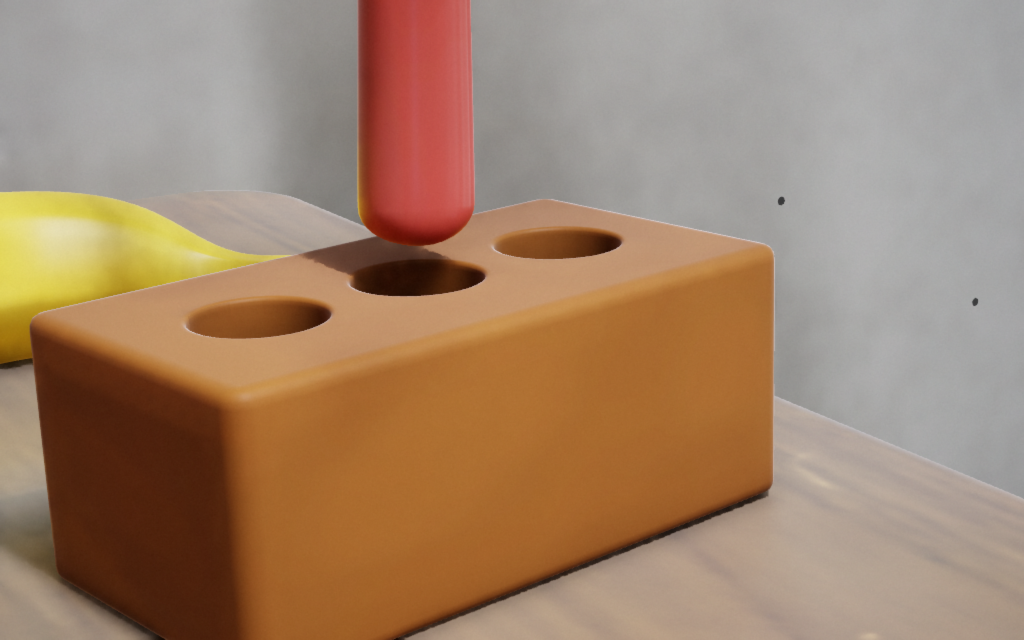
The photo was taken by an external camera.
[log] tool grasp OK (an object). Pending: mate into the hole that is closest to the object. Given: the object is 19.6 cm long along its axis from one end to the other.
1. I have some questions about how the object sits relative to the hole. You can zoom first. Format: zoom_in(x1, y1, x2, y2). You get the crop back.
zoom_in(170, 10, 570, 410)
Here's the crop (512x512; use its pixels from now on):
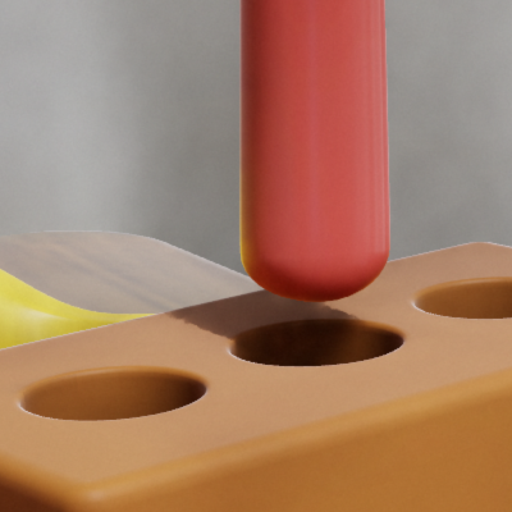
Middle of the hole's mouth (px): (316, 343)
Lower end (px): (316, 300)
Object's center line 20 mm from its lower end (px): (308, 126)
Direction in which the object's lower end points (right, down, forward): [0.03, 0.99, 0.16]
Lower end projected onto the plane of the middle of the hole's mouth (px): (317, 336)
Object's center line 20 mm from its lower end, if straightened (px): (308, 128)
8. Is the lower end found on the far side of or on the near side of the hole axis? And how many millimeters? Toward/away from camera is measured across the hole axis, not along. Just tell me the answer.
Far side, 3.1 mm
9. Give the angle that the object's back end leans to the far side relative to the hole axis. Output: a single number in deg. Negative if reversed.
6
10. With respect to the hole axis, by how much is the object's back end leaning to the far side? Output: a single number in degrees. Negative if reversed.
6
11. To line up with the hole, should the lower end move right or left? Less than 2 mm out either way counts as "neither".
neither
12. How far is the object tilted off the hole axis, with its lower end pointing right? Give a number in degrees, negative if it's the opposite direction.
0
